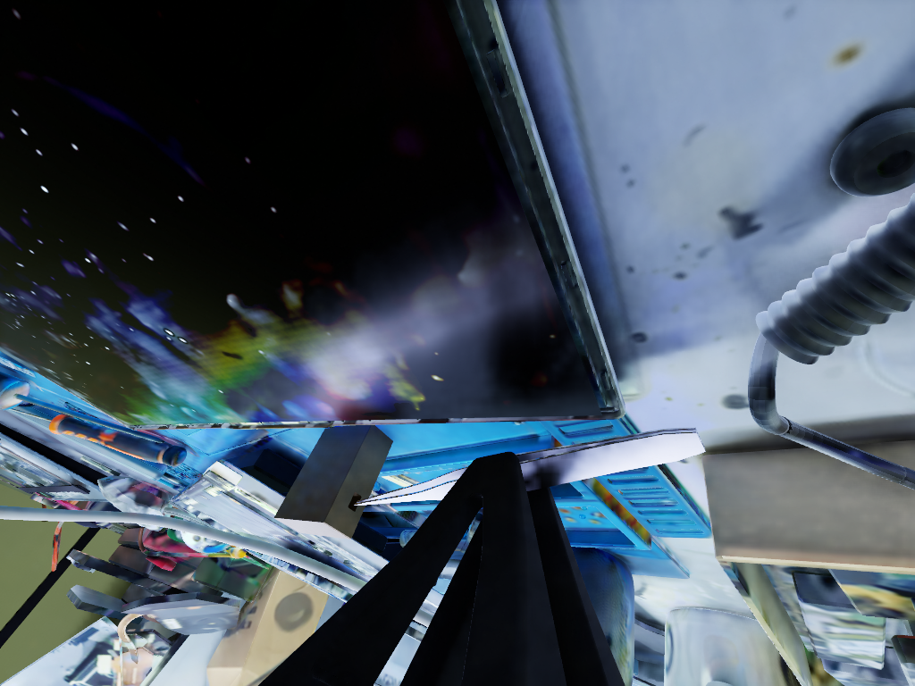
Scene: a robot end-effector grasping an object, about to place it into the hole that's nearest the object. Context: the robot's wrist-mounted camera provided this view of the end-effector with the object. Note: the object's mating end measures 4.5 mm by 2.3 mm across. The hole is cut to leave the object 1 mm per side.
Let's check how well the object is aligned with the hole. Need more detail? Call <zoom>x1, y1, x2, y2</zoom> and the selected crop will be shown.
<zoom>310, 460, 410, 560</zoom>
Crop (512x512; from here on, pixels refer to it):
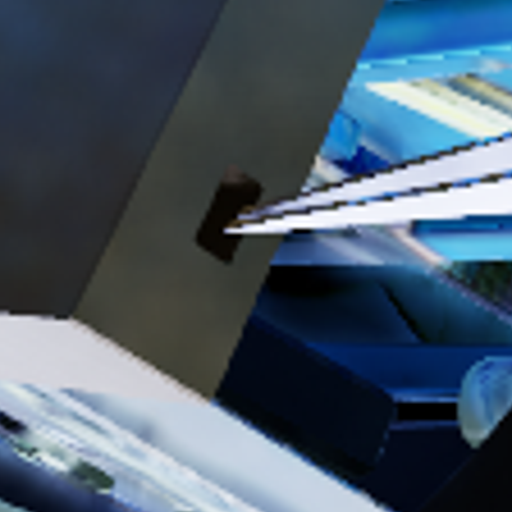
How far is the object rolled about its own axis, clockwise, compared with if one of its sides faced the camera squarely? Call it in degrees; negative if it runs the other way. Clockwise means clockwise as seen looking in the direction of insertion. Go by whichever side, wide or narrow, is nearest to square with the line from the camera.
-36
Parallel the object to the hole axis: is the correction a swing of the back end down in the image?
Yes
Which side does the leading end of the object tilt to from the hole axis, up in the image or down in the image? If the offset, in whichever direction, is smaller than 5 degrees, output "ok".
Down
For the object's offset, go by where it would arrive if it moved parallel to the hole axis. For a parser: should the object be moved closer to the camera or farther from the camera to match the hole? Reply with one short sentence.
It should be moved farther from the camera.
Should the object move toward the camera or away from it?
away
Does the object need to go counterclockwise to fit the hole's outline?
Yes
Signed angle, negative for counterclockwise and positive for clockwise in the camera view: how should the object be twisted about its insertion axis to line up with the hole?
-21°
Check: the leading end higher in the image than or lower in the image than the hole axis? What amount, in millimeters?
Lower, 0.5 mm
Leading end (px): [236, 221]
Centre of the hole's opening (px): [229, 214]
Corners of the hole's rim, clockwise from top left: [229, 162], [264, 187], [229, 266], [192, 242]
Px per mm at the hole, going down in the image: 13.8
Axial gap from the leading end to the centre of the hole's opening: 3.6 mm
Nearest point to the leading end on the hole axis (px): [260, 215]
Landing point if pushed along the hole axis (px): [206, 219]
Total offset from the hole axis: 2.2 mm
